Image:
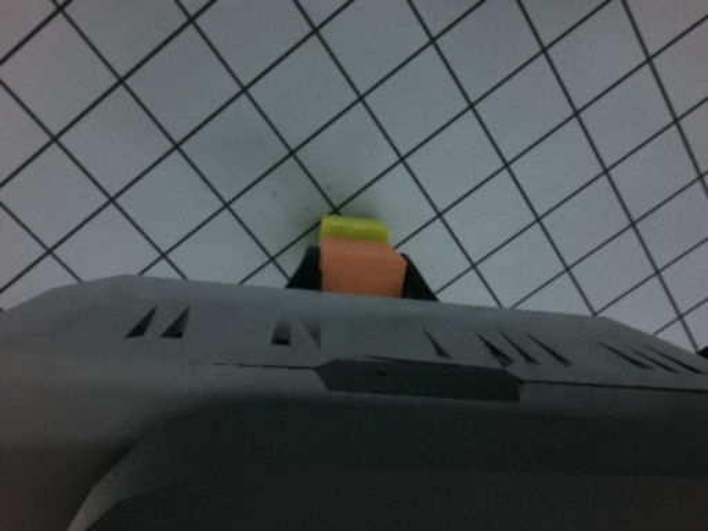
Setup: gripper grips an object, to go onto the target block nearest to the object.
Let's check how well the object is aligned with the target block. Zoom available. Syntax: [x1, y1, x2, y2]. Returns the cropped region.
[270, 190, 440, 360]
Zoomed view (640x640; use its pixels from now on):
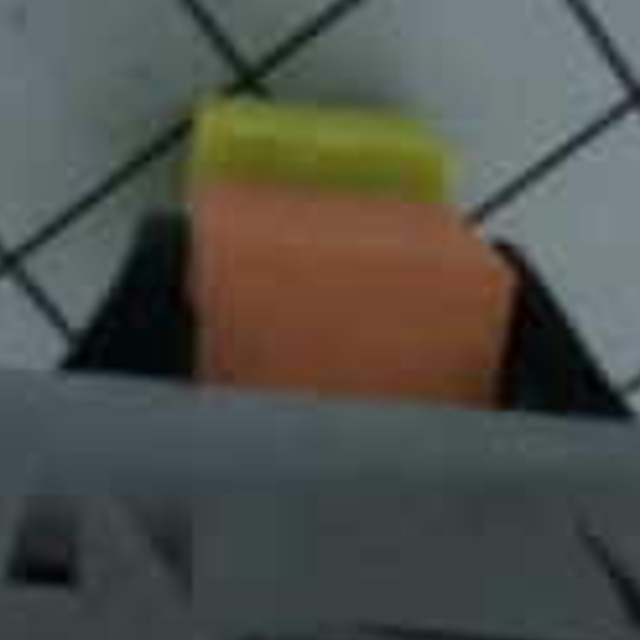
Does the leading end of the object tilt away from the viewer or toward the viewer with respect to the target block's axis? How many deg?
1° toward
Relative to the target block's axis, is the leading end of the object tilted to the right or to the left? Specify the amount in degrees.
1° left
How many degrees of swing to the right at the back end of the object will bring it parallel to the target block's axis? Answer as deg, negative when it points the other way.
-1
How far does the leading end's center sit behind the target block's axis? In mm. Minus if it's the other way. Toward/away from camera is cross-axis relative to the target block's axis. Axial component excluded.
+5
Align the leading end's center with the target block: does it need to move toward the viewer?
yes
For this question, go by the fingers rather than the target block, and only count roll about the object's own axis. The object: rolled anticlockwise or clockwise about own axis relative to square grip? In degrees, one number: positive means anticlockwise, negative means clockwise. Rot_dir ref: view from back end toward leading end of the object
0
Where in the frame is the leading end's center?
(308, 314)
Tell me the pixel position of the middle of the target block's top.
(311, 270)
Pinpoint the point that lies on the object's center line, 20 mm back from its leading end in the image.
(324, 363)
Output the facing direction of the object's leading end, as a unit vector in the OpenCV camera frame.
[-0.11, -0.27, 0.96]
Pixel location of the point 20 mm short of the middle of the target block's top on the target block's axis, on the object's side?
(323, 313)
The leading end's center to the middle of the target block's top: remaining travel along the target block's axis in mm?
Hard to tell from this far: roughly 0 to 9 mm. A closer look would help.
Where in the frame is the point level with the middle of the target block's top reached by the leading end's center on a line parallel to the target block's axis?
(306, 308)
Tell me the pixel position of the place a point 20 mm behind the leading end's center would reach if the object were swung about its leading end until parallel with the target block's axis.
(320, 363)
